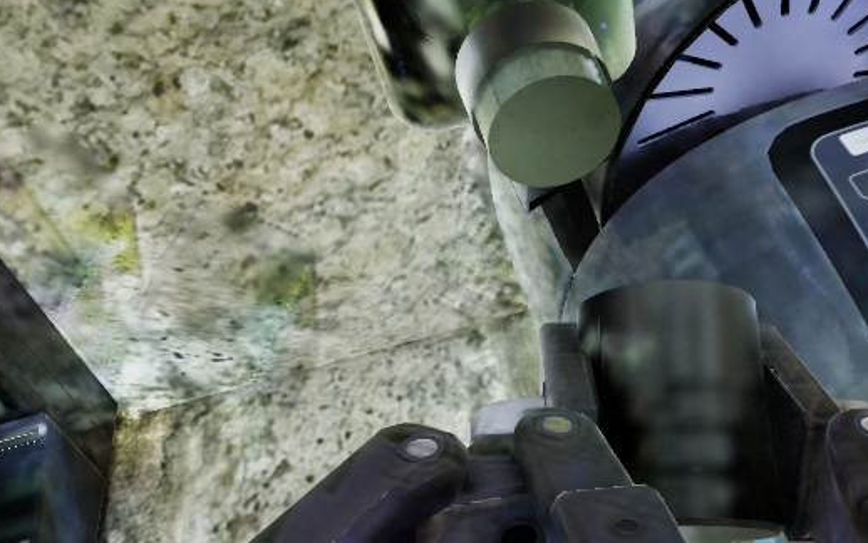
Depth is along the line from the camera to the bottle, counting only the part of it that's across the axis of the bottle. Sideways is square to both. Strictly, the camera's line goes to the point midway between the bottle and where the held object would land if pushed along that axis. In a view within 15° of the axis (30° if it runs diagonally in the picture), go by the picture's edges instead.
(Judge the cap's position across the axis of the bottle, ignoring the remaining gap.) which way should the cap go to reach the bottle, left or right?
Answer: left
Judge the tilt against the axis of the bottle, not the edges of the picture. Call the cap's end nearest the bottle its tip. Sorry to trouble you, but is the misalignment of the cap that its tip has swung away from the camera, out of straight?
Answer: No
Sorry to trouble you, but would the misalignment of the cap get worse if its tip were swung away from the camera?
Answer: No
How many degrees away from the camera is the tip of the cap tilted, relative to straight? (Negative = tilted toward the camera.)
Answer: -19°
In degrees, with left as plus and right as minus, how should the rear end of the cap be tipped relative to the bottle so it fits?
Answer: -18°
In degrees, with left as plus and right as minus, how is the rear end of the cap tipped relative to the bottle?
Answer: +18°
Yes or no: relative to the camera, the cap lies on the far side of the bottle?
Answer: Yes
